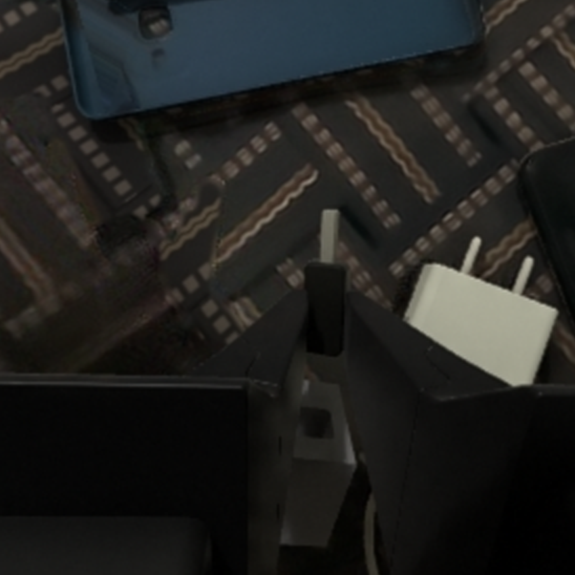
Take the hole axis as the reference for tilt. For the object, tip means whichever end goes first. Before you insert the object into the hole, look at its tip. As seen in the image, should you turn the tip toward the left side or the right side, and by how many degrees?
The left side, 13 degrees
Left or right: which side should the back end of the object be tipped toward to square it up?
Right
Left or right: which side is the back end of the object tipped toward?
Left
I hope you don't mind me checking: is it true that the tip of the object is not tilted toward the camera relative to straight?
No
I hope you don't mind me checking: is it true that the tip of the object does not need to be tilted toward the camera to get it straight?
Yes
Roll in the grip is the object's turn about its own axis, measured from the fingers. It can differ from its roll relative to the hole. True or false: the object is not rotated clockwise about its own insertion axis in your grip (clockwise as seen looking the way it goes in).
False
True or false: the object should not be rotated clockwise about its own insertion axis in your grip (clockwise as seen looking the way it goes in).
True
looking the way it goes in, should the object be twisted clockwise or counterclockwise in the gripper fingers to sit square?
counterclockwise
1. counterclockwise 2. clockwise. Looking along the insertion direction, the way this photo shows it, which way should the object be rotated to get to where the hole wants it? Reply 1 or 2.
1
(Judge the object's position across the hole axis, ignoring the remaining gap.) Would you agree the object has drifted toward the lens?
No
